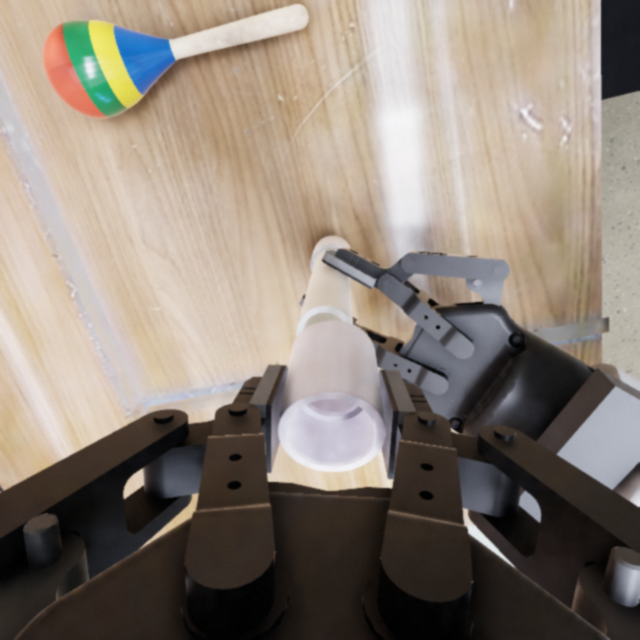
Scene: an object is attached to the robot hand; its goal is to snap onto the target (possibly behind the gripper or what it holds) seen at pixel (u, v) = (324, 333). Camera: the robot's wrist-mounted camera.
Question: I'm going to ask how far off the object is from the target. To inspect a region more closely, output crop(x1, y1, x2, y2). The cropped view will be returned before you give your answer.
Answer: crop(270, 290, 470, 490)
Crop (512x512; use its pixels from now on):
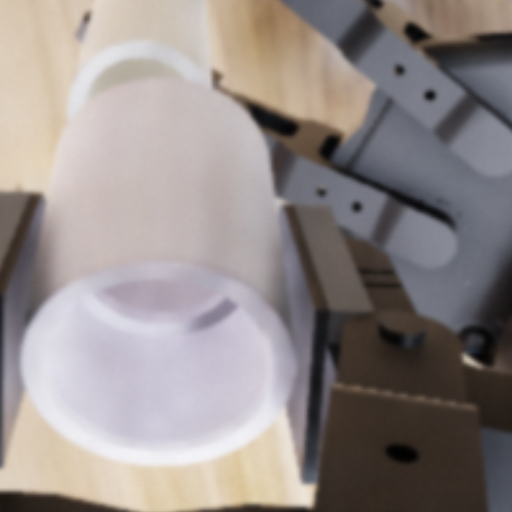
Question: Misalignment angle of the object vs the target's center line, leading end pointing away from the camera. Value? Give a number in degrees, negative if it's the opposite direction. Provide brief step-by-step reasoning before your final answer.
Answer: Leading end at (161, 169)
30 mm back along its center line: (159, 296)
If it were straight, that would be at (157, 266)
The difference has a component of 30.5 px further from the camera
At about 6.61 px/mm, that's 30.5 / 6.61 = 4.6 mm
Its rear end leans asin(4.6 / 30) = 9° that way, so its leading end points nearer to the camera
=> -9
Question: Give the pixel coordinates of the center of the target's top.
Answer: (140, 112)
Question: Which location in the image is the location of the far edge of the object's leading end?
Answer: (154, 254)
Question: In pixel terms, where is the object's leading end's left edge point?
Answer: (54, 162)
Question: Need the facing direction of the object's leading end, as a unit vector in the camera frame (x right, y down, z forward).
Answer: [0.04, -0.49, 0.87]
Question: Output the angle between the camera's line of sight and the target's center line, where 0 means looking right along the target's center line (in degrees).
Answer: 22°
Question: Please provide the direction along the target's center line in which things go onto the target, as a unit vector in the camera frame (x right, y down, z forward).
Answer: [0.05, -0.34, 0.94]
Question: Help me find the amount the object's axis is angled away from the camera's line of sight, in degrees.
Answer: 34°
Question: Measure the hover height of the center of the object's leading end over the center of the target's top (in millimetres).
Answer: 28.0 mm
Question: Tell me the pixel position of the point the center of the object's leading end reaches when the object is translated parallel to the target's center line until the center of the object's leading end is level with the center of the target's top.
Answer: (164, 104)
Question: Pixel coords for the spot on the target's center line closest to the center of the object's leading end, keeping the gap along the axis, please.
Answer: (133, 178)
